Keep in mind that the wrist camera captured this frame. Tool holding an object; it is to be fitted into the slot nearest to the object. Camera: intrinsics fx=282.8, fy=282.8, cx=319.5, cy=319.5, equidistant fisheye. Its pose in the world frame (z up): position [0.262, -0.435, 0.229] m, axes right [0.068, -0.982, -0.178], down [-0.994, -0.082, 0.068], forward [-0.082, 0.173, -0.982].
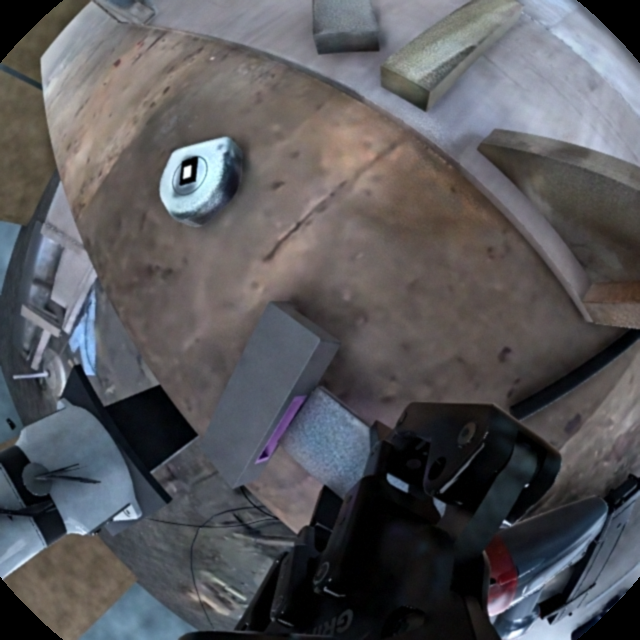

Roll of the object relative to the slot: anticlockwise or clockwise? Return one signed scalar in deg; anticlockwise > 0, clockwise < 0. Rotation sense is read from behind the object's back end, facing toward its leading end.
-5

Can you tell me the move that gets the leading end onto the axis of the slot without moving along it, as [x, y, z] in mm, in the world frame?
[-10.0, 9.1, 8.9]

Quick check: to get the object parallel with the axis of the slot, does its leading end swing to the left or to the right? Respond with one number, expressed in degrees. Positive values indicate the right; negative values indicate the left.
0

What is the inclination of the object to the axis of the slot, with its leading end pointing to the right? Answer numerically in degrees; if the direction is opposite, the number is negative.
0

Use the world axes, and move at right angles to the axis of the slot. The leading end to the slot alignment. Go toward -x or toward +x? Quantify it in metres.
0.0100 m -x

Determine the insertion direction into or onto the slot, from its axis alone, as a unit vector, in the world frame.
[0.39, 0.83, -0.41]

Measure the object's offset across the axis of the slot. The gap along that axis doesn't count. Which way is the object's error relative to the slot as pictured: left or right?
Right

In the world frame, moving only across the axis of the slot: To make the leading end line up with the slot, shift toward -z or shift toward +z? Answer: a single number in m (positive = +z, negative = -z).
+0.0089

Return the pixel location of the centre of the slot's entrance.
[279, 431]

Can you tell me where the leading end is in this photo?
[298, 414]

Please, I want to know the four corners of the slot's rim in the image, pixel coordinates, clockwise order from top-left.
[292, 401], [303, 400], [268, 456], [257, 460]

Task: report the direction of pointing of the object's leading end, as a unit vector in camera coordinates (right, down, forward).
[-0.72, -0.49, 0.49]

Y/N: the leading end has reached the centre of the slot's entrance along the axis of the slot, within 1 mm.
Yes

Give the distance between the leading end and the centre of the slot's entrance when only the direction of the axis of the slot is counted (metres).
0.0002

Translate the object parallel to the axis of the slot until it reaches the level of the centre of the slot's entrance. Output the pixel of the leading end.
[298, 414]

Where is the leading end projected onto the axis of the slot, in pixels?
[279, 432]
